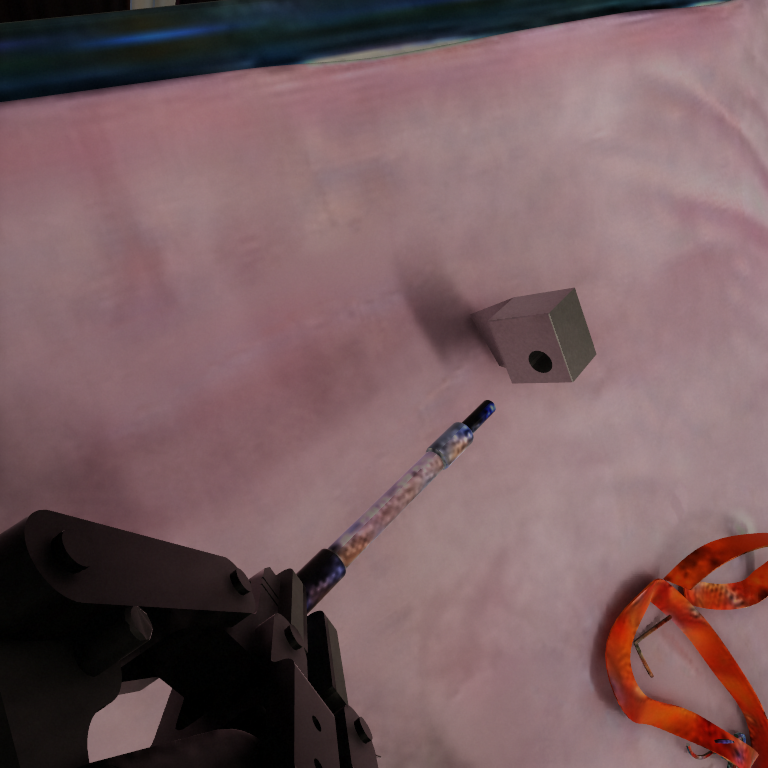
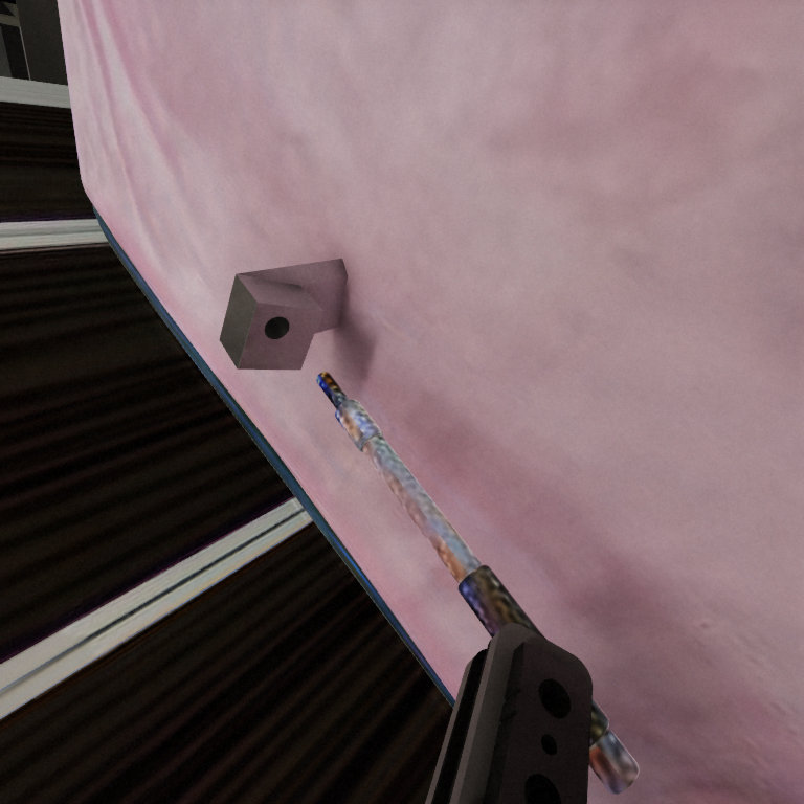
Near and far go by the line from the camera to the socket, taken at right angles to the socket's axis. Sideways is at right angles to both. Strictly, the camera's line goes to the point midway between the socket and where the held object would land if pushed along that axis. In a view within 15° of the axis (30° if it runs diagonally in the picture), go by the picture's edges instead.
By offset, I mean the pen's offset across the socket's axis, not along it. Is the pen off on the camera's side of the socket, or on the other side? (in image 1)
the other side
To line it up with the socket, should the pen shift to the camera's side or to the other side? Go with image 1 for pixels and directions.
the camera's side
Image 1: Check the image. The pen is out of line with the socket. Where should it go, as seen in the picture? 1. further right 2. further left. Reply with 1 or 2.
1
